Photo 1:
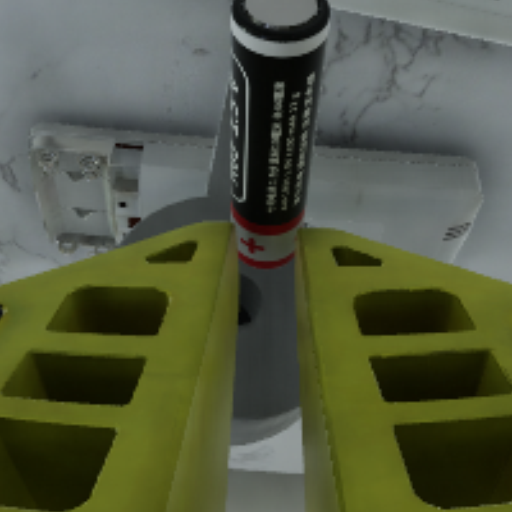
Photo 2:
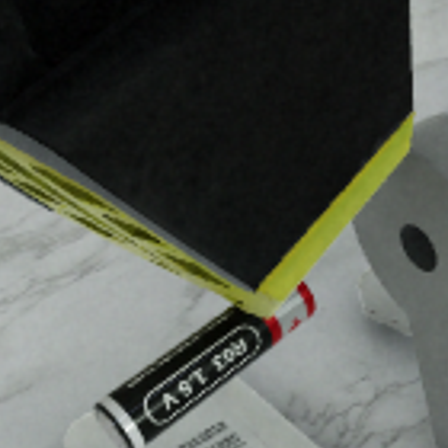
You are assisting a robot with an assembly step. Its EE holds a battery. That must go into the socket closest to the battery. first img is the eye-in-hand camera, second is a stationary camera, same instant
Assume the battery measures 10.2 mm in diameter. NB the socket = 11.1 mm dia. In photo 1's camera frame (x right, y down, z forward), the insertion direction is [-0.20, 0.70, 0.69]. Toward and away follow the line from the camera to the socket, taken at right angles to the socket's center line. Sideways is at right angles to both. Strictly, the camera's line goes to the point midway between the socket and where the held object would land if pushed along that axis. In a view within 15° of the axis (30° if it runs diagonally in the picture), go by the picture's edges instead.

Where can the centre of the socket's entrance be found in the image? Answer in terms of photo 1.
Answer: [232, 298]
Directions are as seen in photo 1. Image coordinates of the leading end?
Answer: [265, 245]
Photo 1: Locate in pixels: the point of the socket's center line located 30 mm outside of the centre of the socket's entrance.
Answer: [268, 205]
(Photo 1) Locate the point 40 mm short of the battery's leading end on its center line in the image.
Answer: [279, 37]
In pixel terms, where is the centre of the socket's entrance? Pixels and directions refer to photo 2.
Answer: [418, 248]
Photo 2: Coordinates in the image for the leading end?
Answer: [301, 289]
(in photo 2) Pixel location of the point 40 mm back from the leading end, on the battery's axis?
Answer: [132, 415]
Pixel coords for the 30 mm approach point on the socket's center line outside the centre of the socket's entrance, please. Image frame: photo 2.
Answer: [301, 319]
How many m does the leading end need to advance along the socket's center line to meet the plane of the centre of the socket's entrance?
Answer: 0.028 m
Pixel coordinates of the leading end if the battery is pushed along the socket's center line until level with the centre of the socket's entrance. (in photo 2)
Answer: [414, 223]
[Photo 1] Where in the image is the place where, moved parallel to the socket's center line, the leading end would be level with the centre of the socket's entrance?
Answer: [231, 327]
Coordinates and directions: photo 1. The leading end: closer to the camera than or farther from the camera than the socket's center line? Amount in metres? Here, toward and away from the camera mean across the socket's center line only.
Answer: Closer, 0.006 m
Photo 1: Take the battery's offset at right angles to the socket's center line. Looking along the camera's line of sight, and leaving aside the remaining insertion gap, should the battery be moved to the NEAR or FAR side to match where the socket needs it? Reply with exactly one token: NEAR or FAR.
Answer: FAR
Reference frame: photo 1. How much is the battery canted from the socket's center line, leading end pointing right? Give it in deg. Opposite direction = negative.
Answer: 10
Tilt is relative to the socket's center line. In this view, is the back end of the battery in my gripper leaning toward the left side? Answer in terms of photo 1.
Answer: Yes
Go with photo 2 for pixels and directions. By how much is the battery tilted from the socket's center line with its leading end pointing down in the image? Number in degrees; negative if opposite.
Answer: -6
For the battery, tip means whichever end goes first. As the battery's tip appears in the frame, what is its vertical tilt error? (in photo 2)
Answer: Tip tilted up
